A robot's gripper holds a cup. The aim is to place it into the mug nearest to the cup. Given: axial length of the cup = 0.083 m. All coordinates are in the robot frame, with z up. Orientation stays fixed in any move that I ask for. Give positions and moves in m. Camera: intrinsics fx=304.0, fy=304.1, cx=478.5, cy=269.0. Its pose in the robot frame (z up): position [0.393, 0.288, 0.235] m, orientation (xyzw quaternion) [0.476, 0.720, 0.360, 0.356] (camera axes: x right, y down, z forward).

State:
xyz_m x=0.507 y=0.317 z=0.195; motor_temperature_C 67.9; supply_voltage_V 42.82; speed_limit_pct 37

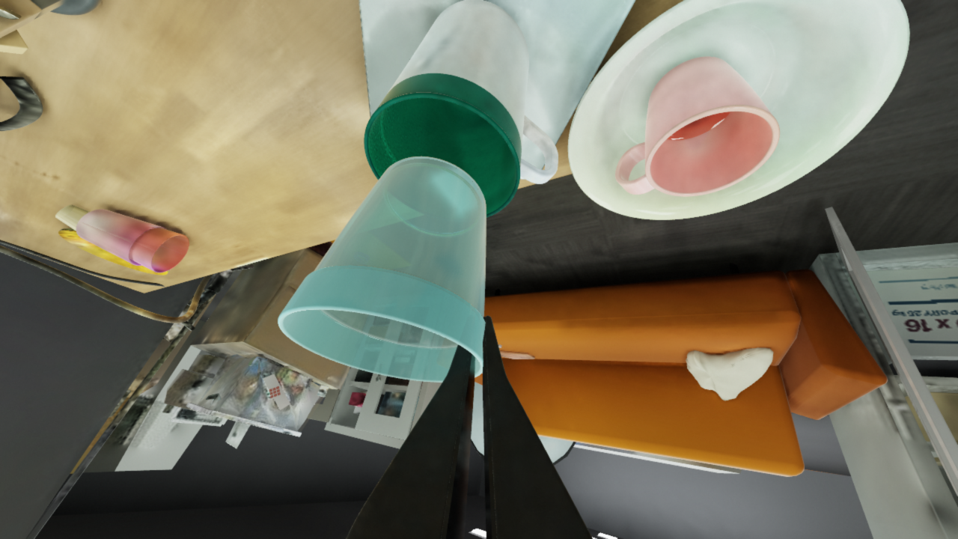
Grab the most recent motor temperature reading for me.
67.9 C
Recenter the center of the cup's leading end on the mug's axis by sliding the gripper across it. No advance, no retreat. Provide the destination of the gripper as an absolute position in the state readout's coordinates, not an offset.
x=0.489 y=0.317 z=0.195
